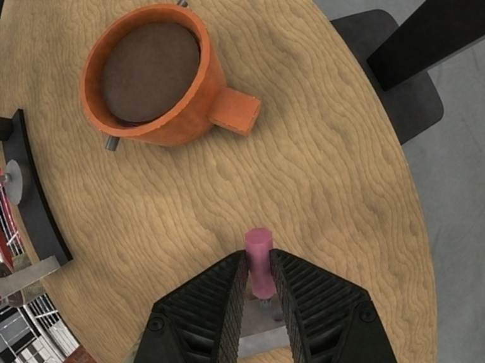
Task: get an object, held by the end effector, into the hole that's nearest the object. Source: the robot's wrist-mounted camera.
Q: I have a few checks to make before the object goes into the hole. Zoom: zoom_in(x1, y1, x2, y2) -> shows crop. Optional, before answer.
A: zoom_in(200, 260, 300, 360)
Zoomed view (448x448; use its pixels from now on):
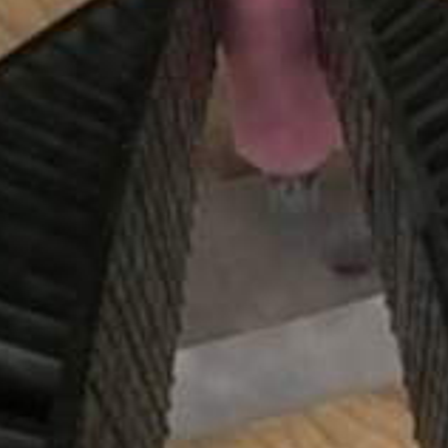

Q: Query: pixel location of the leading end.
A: (296, 217)

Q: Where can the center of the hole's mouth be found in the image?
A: (351, 250)

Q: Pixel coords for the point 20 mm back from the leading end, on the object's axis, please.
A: (287, 125)

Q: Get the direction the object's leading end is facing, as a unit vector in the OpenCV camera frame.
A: [0.13, 0.91, 0.38]

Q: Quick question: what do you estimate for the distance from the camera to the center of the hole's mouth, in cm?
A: 13.8 cm

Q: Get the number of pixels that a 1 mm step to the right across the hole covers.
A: 7.8

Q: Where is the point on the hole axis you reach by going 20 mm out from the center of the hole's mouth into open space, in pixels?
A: (351, 172)

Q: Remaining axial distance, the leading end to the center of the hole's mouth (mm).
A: 1.1 mm

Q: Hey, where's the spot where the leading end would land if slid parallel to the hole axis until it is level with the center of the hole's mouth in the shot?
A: (296, 221)

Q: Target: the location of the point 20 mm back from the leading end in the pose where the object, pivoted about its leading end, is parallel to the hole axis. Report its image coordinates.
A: (289, 136)

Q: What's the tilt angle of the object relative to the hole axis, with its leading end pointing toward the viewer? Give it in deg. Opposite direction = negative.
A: 5

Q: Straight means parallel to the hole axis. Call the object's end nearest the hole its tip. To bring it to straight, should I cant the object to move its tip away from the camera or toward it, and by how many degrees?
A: Tip away from the camera, 5°

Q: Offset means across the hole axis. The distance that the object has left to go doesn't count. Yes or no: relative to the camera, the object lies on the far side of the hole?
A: Yes

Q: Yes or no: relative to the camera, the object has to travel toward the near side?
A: Yes

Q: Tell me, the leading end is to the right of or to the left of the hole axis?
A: left

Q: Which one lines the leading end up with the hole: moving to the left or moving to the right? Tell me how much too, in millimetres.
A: 6.9 mm right
